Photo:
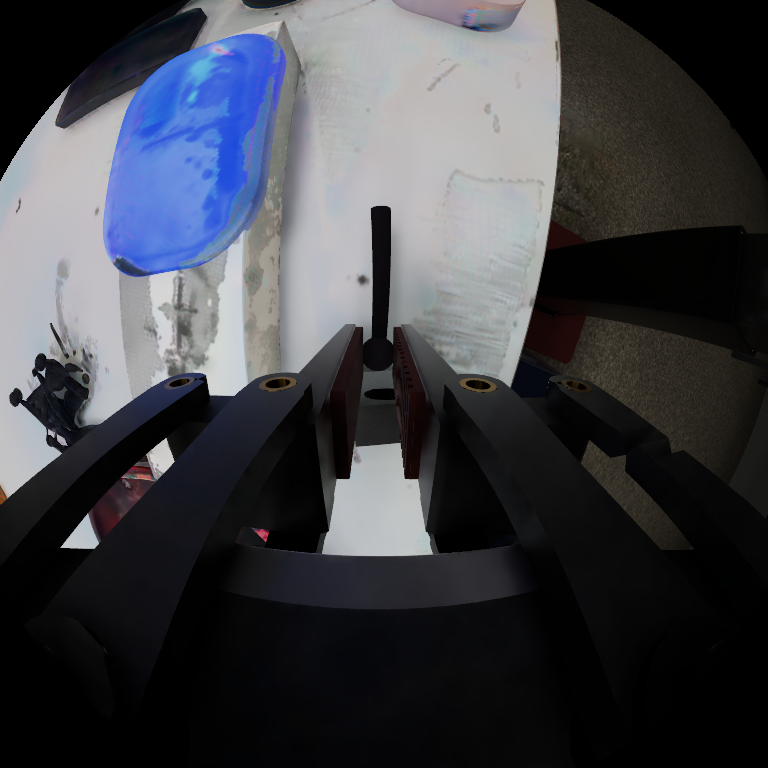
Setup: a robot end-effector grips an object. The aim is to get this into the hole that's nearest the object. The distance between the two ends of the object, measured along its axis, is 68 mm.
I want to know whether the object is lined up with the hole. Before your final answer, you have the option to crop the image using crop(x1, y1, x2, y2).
crop(280, 250, 480, 450)
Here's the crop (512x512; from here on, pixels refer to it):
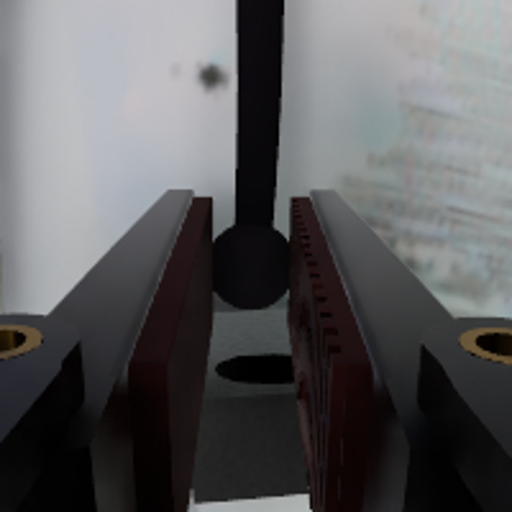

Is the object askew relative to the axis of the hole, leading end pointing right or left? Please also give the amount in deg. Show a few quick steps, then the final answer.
Leading end at x=251, y=310
30 mm back along its center line: x=251, y=124
If it were straight, that would be at x=248, y=124
The difference has a component of 3.0 px right
At about 6.43 px/mm, that's 3.0 / 6.43 = 0.5 mm
Its tail end leans asin(0.5 / 30) = 1° that way, so its leading end points left
So: left, 1°

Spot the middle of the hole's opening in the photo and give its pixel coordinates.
x=273, y=368

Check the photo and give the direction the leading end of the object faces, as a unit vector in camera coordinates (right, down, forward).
[-0.01, 0.95, 0.31]

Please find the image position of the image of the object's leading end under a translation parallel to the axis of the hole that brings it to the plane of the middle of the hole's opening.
x=252, y=365
